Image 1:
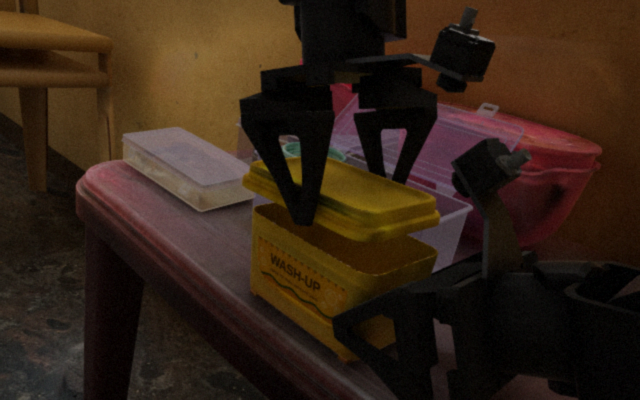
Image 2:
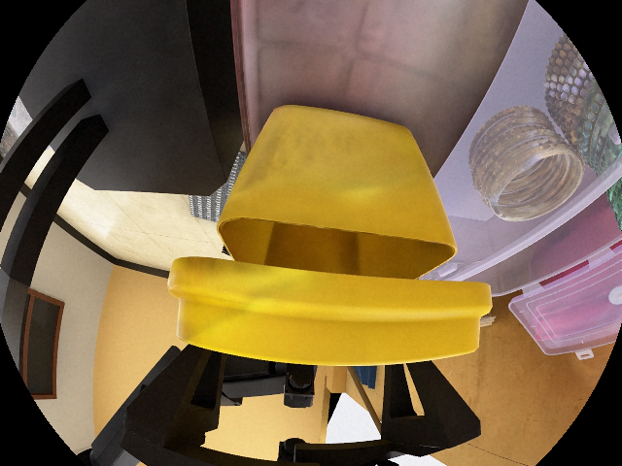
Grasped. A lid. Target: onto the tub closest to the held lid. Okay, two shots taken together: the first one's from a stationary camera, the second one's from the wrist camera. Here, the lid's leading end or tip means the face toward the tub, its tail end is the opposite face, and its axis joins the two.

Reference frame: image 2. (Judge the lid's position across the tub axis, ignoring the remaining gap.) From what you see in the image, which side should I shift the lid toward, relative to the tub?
The right
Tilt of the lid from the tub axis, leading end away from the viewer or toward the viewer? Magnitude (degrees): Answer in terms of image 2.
Away, 2°
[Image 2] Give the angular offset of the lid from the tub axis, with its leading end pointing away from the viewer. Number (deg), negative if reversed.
2
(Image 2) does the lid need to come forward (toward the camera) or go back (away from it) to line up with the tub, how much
back, 8.3 mm
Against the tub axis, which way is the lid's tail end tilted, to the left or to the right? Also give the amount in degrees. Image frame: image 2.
0°
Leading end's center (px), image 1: [336, 202]
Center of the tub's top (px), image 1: [342, 229]
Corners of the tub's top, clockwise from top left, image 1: [244, 207], [322, 193], [446, 252], [370, 280]
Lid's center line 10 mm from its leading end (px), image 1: [338, 189]
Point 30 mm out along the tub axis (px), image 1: [349, 191]
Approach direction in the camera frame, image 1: [-0.15, 0.93, 0.33]
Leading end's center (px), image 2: [316, 318]
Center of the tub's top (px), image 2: [321, 285]
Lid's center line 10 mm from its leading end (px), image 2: [314, 339]
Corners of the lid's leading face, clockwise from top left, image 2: [148, 240], [510, 279], [359, 332], [243, 321]
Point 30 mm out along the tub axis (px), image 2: [316, 342]
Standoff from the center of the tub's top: 18.5 mm
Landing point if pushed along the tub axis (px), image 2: [319, 281]
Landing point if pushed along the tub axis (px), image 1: [332, 225]
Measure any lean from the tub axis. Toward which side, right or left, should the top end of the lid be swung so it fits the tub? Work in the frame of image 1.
right
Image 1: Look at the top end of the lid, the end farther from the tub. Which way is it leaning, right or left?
Left
